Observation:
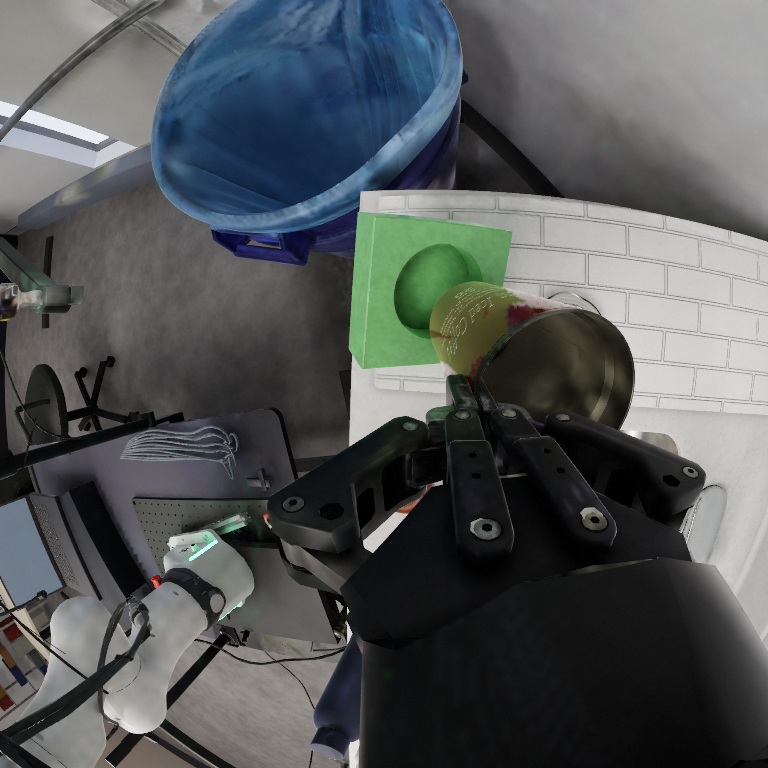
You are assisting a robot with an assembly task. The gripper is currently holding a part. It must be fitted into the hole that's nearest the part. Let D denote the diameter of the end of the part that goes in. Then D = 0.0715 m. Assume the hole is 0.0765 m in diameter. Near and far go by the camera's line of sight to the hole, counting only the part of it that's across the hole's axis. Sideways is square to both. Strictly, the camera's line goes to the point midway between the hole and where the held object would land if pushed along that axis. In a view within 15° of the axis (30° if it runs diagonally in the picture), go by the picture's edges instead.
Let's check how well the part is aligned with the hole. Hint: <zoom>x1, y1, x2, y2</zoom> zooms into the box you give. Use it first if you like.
<zoom>350, 190, 710, 550</zoom>
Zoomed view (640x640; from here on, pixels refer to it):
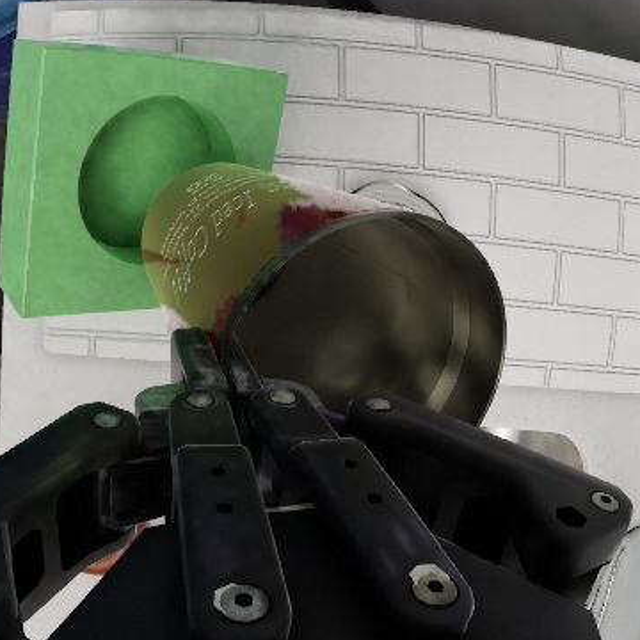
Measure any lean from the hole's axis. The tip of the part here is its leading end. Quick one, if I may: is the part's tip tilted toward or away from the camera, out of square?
Away
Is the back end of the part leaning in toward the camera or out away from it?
toward
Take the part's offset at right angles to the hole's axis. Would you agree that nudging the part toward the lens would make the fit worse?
No
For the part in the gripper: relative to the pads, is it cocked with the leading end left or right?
Left
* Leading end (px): [218, 240]
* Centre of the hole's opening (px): [161, 182]
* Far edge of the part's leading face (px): [275, 280]
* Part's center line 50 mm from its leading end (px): [256, 273]
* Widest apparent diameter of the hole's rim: 175 px
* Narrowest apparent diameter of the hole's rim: 150 px
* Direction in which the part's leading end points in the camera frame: [-0.07, -0.39, 0.92]
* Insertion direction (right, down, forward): [-0.33, -0.48, 0.81]
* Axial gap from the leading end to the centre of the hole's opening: 15.7 mm
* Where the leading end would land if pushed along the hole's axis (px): [200, 228]
